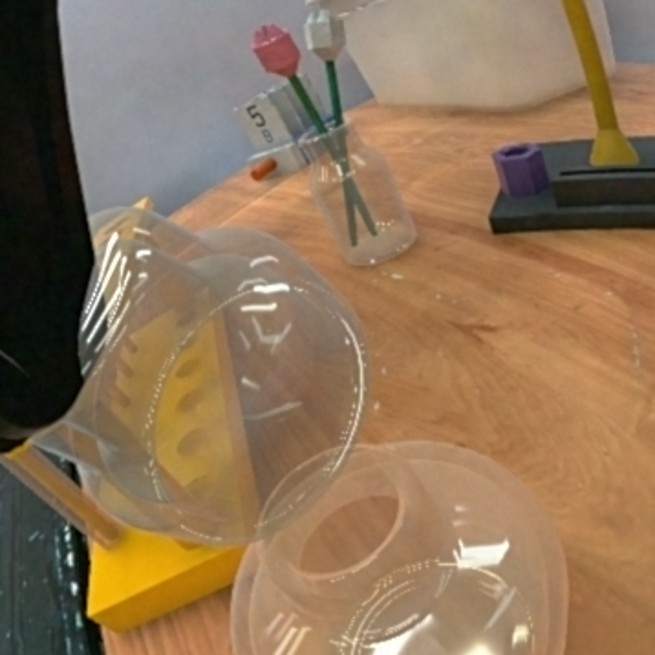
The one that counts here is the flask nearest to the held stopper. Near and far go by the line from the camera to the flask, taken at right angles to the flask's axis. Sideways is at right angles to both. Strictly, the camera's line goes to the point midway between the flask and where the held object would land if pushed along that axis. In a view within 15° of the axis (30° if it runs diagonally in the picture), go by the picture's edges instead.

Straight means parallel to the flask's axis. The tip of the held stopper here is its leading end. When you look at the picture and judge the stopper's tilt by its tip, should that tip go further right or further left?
The tip should go further left.
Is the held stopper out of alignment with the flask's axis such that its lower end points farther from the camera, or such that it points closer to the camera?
farther
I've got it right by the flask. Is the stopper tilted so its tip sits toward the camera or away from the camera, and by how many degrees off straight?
Tip away from the camera, 17.2°
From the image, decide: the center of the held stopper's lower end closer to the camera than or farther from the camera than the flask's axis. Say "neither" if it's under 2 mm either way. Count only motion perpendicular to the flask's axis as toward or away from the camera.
neither
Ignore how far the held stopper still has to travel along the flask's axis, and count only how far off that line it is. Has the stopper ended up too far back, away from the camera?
Yes
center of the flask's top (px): [331, 508]
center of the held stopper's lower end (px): [241, 402]
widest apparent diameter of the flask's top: 176 px
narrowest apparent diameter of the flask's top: 128 px
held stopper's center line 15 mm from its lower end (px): [159, 360]
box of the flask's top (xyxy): [254, 441, 417, 588]
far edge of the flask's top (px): [296, 462]
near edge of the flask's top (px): [374, 568]
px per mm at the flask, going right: 6.0
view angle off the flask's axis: 42.9 degrees
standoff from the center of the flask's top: 26.4 mm
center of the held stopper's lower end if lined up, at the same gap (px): [252, 397]
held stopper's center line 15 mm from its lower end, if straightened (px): [178, 317]
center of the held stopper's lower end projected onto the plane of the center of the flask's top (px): [322, 511]
